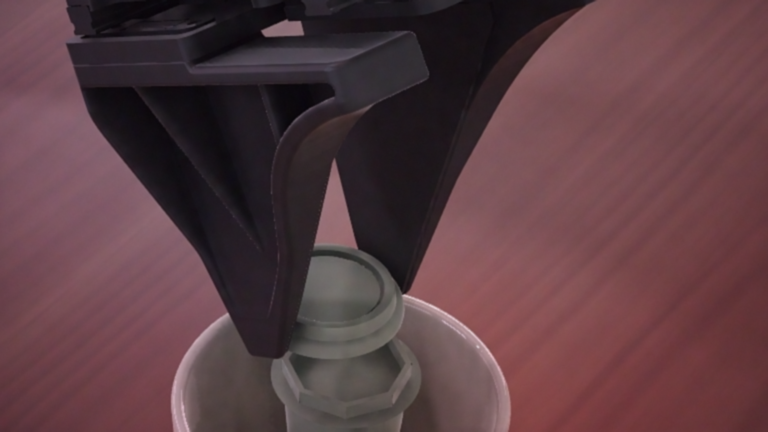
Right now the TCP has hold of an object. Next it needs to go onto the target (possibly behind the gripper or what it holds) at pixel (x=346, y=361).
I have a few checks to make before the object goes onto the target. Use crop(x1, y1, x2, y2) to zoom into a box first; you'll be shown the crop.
crop(150, 142, 440, 432)
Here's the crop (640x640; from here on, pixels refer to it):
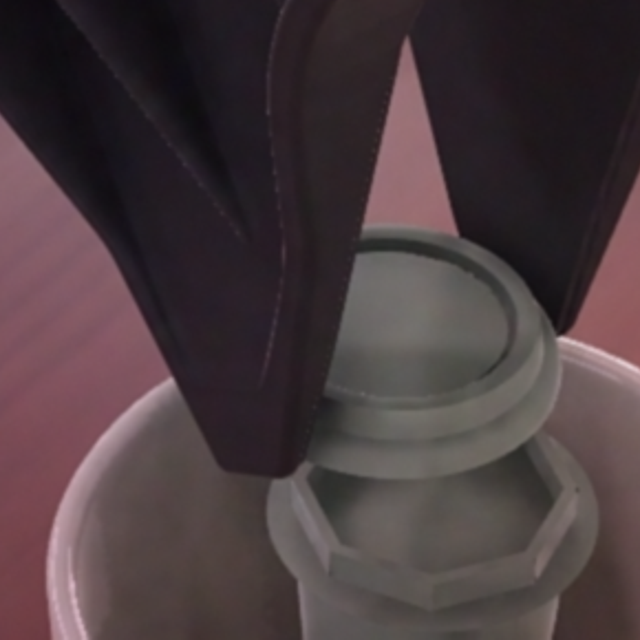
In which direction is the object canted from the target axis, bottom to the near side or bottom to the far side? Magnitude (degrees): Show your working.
Bottom at (389, 367)
10 mm back along its center line: (395, 294)
If it were straight, that would be at (392, 297)
The difference has a component of 3.2 px to the far side
At about 6.45 px/mm, that's 3.2 / 6.45 = 0.5 mm
Its top leans asin(0.5 / 10) = 3° that way, so its bottom points to the near side
Answer: Near side, 3°
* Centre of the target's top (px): (433, 483)
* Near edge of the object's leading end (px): (384, 480)
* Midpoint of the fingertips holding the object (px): (408, 398)
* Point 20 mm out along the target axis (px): (440, 345)
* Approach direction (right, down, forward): [-0.04, 0.75, 0.66]
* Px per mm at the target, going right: 9.4
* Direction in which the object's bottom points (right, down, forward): [-0.07, 0.78, 0.62]
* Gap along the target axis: 14.8 mm
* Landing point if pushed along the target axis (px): (385, 469)
